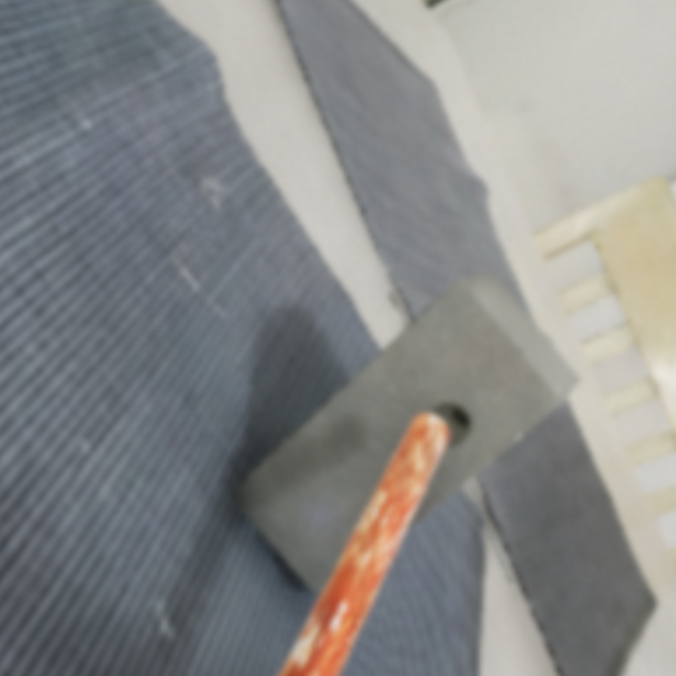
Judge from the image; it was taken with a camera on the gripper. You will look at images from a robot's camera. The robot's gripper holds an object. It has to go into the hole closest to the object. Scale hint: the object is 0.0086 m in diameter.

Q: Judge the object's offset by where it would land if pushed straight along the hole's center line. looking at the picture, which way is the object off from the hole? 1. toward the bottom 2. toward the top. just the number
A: 2
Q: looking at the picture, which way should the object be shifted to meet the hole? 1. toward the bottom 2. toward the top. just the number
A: 1
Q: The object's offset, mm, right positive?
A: 1 mm
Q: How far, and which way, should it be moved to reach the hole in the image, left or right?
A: 1 mm left
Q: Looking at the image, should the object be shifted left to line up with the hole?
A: Yes
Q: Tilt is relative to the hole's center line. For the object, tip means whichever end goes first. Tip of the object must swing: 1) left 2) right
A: 1
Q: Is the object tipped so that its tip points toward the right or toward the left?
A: Its tip points toward the right.
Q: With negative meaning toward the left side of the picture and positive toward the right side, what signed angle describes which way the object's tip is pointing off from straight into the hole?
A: +4.1°
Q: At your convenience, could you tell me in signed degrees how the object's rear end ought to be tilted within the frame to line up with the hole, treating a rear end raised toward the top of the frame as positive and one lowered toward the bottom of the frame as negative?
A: +24.9°
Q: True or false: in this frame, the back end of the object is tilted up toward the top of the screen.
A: False
